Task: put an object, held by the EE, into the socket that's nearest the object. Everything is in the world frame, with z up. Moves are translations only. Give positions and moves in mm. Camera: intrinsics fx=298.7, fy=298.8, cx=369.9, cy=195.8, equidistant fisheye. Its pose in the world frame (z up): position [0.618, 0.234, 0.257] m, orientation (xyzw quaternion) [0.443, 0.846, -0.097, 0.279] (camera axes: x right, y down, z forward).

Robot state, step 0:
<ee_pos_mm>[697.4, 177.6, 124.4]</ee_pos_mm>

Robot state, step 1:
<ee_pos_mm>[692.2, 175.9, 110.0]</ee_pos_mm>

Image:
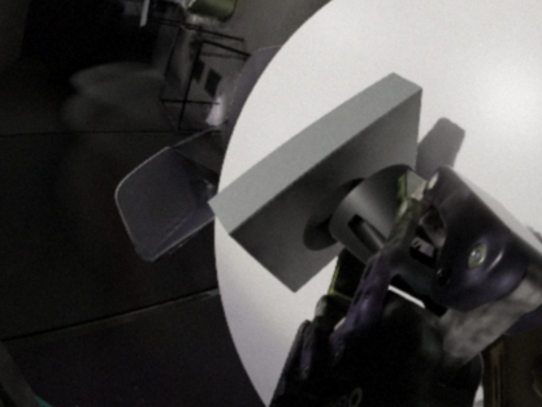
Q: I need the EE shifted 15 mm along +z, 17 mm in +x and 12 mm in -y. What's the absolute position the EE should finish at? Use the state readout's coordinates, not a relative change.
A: [709.2, 163.9, 125.0]
